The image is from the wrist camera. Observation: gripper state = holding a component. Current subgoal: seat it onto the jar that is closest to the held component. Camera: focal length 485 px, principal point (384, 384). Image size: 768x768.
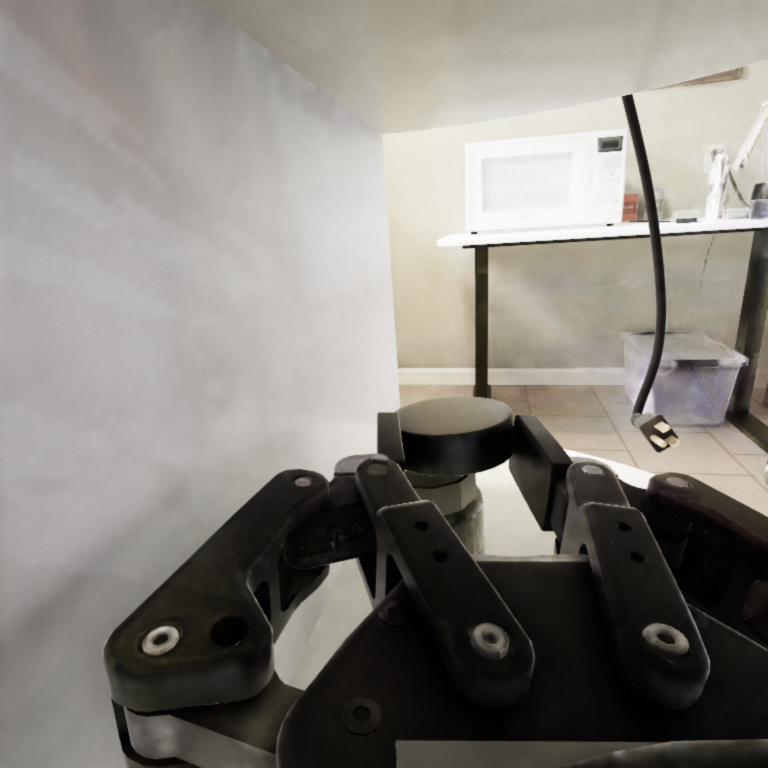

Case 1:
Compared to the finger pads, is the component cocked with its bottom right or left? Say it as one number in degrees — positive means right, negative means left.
8.5
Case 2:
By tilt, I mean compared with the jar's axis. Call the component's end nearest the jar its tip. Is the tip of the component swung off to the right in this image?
Yes.
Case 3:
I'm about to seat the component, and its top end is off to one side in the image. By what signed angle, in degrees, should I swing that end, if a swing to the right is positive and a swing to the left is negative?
3.4°
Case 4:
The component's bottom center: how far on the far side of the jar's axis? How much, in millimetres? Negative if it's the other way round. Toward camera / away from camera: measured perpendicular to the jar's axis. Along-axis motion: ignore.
0
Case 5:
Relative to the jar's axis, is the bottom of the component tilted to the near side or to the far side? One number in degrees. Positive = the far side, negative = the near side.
-3.7
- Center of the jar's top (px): (423, 462)
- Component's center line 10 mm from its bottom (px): (449, 425)
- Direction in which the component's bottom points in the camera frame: [0.12, 0.96, 0.24]
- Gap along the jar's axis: 5 mm
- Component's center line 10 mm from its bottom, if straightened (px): (451, 425)
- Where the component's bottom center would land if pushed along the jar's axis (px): (451, 462)
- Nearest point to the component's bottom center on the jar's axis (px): (423, 451)
